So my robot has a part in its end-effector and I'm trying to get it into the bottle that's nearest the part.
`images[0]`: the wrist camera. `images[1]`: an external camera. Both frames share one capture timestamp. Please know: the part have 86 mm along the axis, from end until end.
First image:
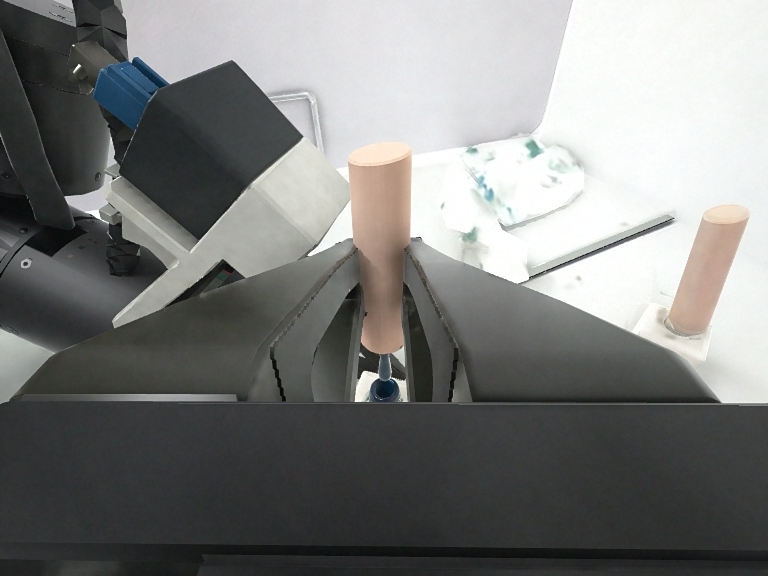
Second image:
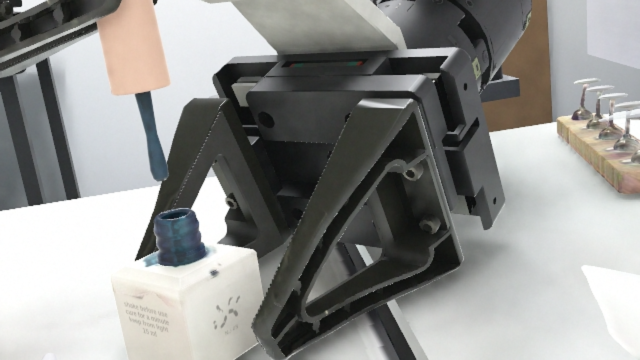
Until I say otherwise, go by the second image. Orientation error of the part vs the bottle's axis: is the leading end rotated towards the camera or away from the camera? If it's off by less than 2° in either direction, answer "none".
none
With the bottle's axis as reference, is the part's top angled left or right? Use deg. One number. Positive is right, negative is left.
-1
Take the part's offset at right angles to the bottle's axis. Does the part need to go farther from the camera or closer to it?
Closer to the camera, by 0.8 mm.
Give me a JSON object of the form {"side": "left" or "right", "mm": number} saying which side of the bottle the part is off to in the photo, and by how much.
{"side": "left", "mm": 1.5}
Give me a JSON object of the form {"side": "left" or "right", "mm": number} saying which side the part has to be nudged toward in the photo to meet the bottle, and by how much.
{"side": "right", "mm": 1.5}
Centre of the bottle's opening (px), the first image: (384, 388)
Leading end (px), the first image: (385, 377)
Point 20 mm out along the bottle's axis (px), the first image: (384, 356)
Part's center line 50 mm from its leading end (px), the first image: (382, 276)
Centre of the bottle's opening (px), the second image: (174, 214)
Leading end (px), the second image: (161, 180)
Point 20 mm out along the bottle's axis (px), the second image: (160, 143)
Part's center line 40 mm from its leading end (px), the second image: (129, 31)
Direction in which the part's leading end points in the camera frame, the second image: [0.15, 0.96, 0.25]
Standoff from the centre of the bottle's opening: 9.8 mm
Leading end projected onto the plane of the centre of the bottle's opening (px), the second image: (168, 214)
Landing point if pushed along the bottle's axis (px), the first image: (385, 392)
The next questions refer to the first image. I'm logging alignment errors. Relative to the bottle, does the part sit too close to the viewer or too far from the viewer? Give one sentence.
It sits too close to the viewer.
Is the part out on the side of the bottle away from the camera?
No
